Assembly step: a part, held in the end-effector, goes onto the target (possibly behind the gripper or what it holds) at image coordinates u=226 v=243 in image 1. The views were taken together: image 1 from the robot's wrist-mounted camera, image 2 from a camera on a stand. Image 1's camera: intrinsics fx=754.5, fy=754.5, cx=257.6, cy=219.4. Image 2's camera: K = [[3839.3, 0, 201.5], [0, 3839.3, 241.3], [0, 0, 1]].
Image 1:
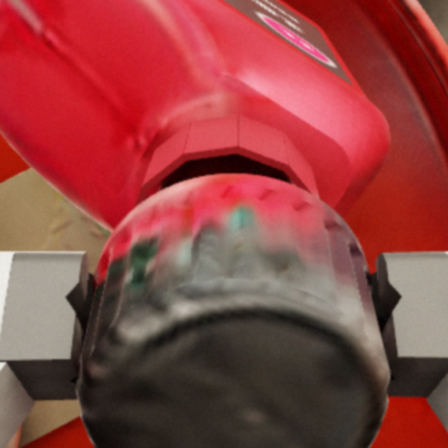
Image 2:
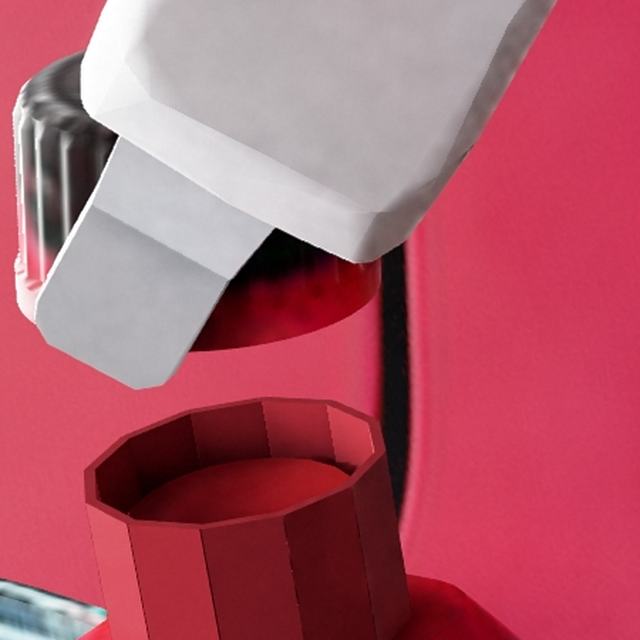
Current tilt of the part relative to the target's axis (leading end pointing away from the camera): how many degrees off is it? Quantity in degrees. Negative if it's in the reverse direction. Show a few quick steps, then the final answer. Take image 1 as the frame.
If it were straight, the part would be seen about 28° from end-on
It's seen about 34° from end-on
Its rear end leans 34 - 28 = 6° further from the camera, so its leading end points nearer to the camera
So: -6
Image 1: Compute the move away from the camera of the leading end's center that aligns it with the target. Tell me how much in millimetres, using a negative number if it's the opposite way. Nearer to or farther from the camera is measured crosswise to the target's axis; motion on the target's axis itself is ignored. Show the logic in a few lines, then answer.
Image 1: leading end at (233,298), target at (226,243)
Image 2: leading end at (199,285), target at (233,460)
Let g be the gap along the axis, d the offset away from image 1's camera, and s the offset to the right in image 1
s ≈ 1.5 mm
In image 1 it looks 8.8 mm out along the axis: 0.41 g + 0.91 d - 0.01 s = 8.8
In image 2 it looks 21.8 mm out along the axis: 0.92 g - 0.08 d + 0.39 s = 21.8
Solving: g = 23.0 mm, d = -0.7 mm
So: 0.7
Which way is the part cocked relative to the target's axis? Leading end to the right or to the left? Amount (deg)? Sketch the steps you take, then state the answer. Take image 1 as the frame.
Leading end at (233,298)
20 mm back along its center line: (234,380)
If it were straight, that would be at (231,367)
The difference has a component of 3.6 px to the right
At about 7.24 px/mm, that's 3.6 / 7.24 = 0.5 mm
Its rear end leans asin(0.5 / 20) = 1° that way, so its leading end points to the left
So: Left, 1°
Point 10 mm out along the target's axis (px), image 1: (225,266)
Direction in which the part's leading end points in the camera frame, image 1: [-0.04, -0.48, 0.88]
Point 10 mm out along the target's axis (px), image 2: (220,386)
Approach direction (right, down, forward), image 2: [0.16, 0.92, 0.34]
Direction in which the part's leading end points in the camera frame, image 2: [0.06, 0.94, 0.34]
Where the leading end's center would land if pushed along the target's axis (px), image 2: (229,456)
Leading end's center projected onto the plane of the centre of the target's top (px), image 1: (234,240)
